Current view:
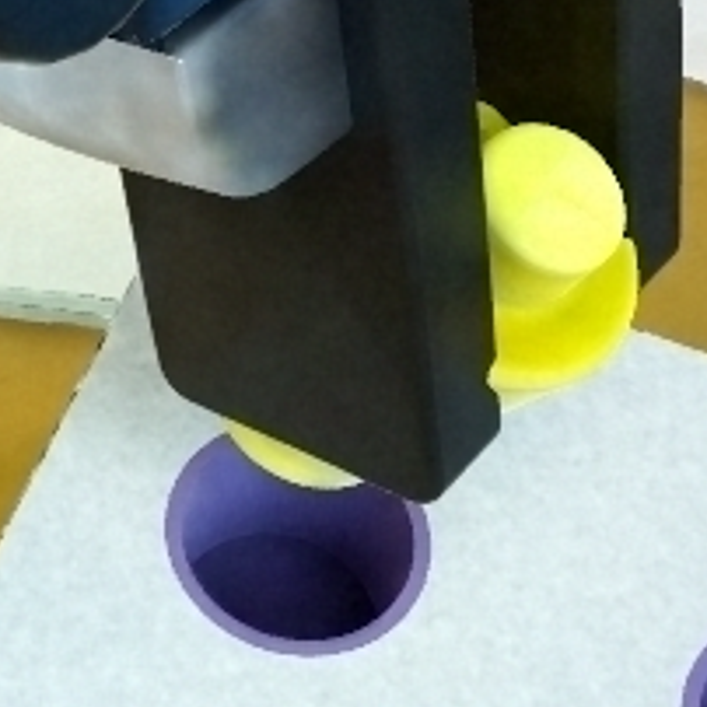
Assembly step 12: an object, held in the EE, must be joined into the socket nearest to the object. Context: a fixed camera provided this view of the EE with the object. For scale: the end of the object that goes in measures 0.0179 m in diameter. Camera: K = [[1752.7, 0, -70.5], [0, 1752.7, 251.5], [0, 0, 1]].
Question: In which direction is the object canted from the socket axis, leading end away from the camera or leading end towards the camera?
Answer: away
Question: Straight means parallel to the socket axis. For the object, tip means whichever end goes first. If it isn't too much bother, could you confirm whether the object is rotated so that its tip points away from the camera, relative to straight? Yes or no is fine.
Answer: Yes
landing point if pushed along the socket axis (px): (279, 520)
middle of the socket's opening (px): (296, 532)
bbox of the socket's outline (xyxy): [181, 431, 414, 640]
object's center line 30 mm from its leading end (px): (537, 207)
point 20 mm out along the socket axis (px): (326, 408)
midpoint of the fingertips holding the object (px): (415, 330)
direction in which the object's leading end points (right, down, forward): [-0.24, 0.40, 0.88]
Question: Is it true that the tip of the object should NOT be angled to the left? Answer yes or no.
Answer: yes
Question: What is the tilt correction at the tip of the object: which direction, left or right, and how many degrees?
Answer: Right, 20°
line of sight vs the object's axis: 33°
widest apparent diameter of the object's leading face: 225 px
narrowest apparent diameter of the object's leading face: 186 px
